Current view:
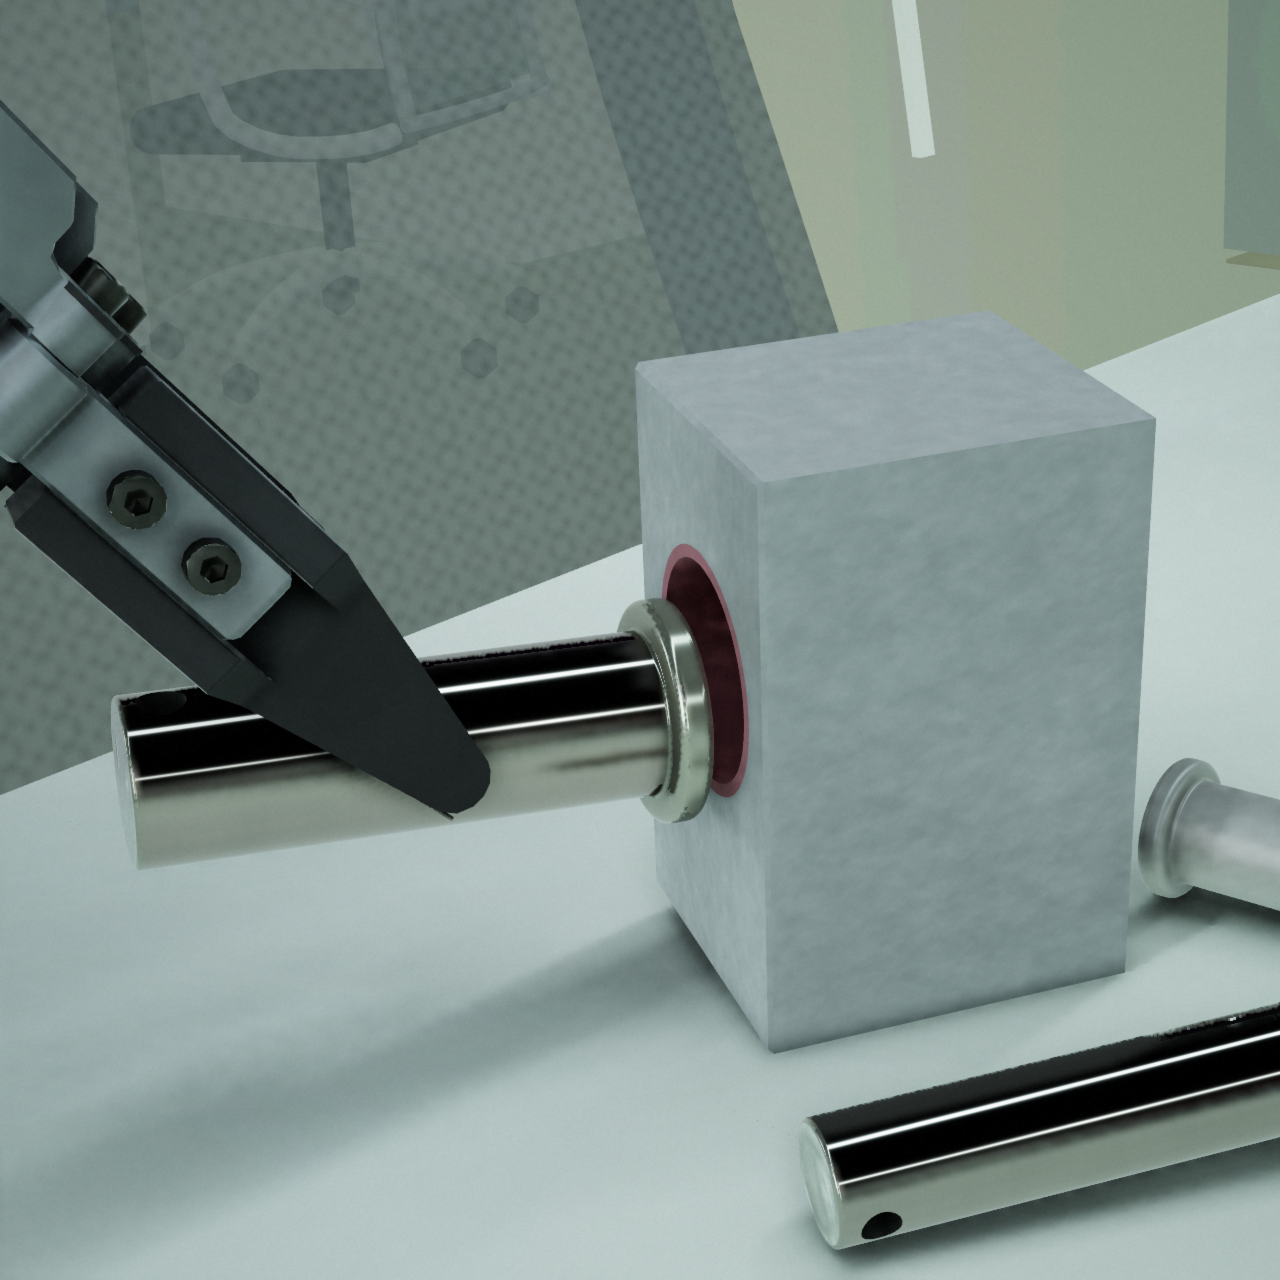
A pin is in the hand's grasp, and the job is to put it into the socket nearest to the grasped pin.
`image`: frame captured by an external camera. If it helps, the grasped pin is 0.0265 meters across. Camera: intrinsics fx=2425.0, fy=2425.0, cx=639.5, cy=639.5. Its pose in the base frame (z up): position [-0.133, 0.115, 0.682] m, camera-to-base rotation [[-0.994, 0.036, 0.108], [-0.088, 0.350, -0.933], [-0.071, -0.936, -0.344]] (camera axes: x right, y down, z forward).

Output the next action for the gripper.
Tilt the pin's back end 2.8 degrees down in the image, pivoting on its leading end. Move the pin 3.8 mm up in the image and 1.8 mm closer to the camera. Then push it straight in.

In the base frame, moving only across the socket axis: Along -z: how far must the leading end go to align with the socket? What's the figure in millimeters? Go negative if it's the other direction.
-4.2

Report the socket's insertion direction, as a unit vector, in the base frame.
[-0.92, -0.39, 0.00]

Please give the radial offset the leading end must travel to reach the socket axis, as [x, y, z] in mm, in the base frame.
[-0.1, 0.2, 4.2]

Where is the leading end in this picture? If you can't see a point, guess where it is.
(678, 708)

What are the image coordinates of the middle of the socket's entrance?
(703, 670)

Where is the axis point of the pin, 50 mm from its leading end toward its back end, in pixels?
(256, 765)

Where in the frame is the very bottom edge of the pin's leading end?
(694, 819)

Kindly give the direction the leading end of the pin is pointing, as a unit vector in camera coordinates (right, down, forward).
[0.95, -0.12, 0.29]

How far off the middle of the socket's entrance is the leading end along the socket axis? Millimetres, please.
3.3 mm

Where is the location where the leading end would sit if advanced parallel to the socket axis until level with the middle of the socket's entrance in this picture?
(705, 703)

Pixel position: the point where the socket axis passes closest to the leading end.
(676, 675)
